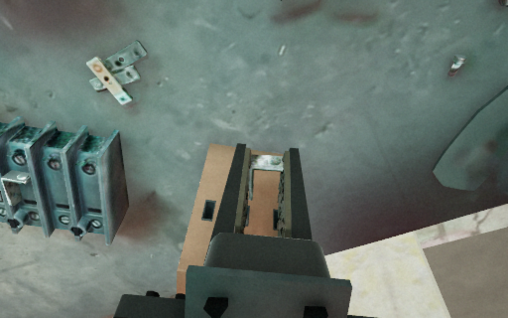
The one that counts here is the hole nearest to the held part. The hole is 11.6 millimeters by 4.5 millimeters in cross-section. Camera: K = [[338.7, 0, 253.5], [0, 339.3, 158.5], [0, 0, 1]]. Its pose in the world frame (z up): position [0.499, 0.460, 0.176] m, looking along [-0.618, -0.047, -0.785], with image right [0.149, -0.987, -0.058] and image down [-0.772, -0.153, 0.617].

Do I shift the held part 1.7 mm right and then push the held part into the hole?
No. That move goes the wrong way. Swing the held part's tail end 7 degrees right, pivoting on its leading end. Move the held part 1.7 mm left. Then guide it straight in.

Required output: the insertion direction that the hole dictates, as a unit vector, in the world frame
[-1.00, 0.00, 0.00]

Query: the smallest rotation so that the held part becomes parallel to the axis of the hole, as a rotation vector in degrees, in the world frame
[0, -1, -7]

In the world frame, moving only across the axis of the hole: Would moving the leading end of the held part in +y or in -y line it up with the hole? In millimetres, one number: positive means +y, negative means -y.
+1.7

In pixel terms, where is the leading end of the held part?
(251, 196)

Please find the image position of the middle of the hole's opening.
(243, 214)

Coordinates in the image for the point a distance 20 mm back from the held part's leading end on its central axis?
(252, 163)

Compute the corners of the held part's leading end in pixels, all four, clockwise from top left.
(249, 189), (253, 189), (252, 202), (248, 202)

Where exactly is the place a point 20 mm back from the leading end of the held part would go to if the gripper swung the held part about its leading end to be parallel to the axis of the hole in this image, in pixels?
(257, 164)

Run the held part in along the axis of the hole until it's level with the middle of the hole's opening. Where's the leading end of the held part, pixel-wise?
(247, 215)
